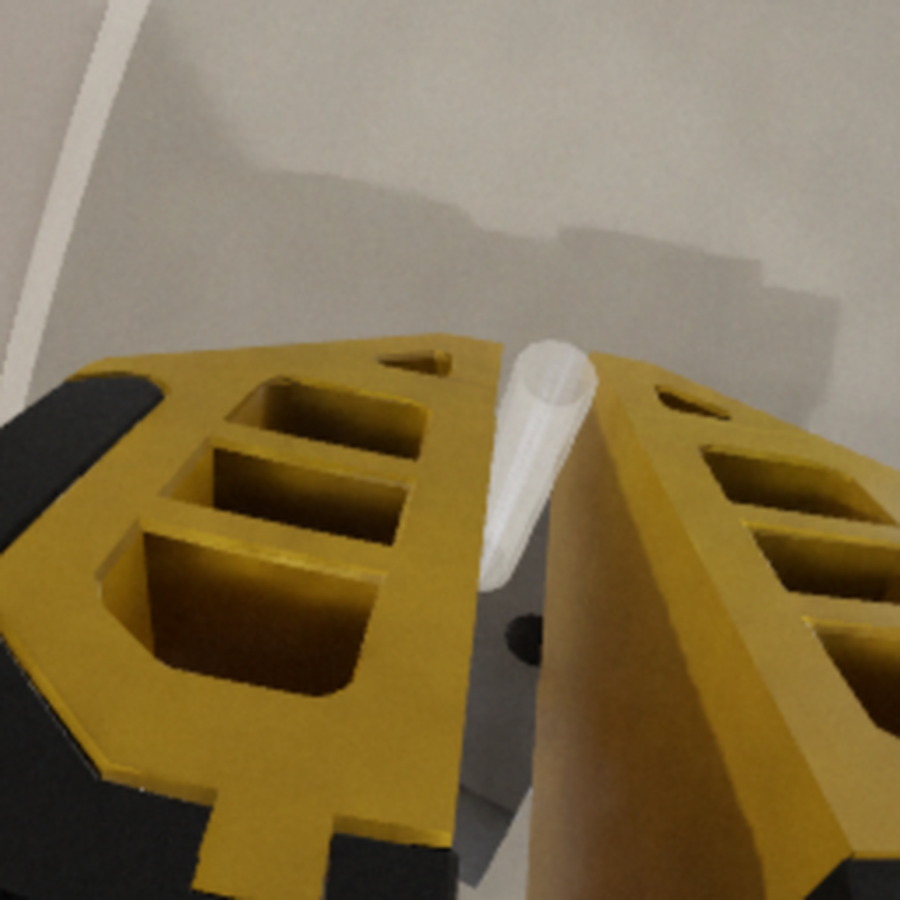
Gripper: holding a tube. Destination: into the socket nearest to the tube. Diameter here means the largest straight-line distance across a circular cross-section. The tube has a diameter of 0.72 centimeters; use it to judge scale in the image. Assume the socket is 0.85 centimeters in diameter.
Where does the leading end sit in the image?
(482, 561)
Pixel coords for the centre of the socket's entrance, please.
(538, 640)
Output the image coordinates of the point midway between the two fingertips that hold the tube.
(533, 411)
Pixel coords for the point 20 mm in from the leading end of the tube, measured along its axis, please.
(511, 488)
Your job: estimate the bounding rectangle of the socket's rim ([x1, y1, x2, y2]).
[504, 614, 571, 667]
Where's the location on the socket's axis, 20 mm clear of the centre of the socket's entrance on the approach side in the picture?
(586, 528)
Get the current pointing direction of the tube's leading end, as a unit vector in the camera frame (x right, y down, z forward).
[-0.23, 0.59, 0.77]
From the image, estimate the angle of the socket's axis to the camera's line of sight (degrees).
42 deg
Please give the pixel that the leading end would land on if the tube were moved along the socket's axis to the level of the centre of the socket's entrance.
(460, 626)
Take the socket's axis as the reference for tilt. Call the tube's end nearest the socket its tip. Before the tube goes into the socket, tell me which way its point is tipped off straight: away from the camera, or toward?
Away
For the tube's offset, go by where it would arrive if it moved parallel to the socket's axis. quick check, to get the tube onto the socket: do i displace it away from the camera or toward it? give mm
away from the camera, 2.4 mm
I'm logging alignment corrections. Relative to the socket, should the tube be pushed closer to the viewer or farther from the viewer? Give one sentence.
It should be pushed farther from the viewer.
